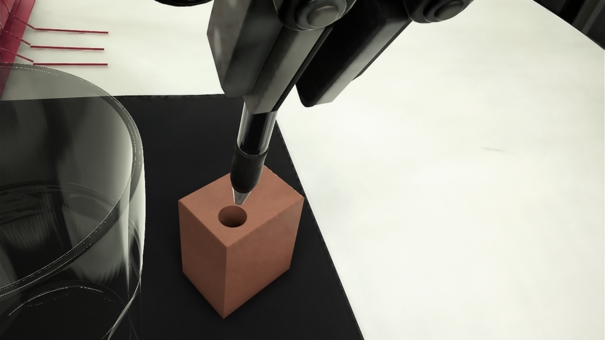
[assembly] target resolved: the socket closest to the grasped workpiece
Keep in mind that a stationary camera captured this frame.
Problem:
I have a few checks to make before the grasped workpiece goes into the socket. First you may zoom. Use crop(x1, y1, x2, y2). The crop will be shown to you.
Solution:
crop(140, 70, 340, 270)
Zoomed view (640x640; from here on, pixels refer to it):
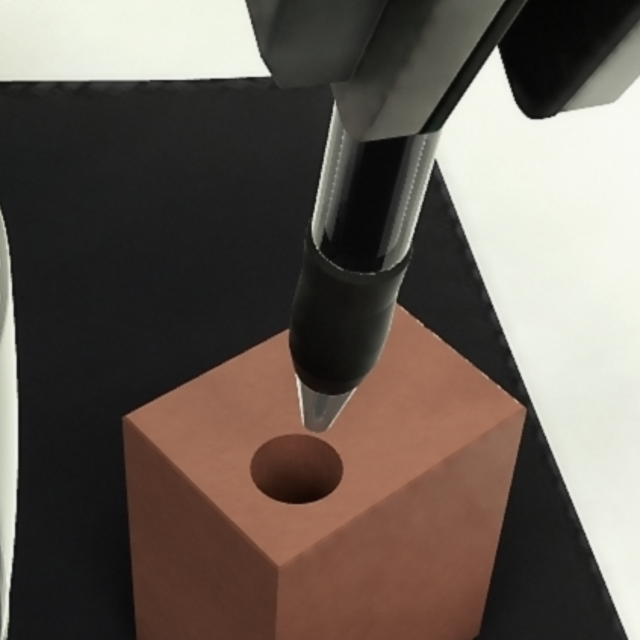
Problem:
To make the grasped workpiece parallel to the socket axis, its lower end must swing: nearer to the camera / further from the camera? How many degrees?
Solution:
14° nearer
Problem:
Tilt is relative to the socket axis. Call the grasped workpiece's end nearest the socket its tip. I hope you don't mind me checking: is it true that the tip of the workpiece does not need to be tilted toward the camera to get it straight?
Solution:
No
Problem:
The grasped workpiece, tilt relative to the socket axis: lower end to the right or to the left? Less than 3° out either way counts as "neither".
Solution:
left
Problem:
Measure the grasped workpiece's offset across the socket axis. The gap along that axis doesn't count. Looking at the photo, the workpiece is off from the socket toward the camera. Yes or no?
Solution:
Yes
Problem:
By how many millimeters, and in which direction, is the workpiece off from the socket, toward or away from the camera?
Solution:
4.9 mm toward the camera
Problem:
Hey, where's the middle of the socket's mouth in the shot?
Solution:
(296,468)
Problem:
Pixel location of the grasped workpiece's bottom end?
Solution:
(316,421)
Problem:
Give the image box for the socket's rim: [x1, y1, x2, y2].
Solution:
[250, 433, 343, 504]
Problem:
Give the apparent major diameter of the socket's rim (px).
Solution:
93
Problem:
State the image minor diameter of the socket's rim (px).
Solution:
70
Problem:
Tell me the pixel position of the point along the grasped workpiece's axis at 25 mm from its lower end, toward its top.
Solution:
(342,311)
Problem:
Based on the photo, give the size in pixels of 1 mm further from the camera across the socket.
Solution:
5.9
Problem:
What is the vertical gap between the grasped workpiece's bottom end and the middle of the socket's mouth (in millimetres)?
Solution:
14.6
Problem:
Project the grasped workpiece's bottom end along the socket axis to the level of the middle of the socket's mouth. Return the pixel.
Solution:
(311,498)
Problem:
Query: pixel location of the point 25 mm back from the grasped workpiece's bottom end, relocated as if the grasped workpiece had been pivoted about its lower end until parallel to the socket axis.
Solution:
(327,266)
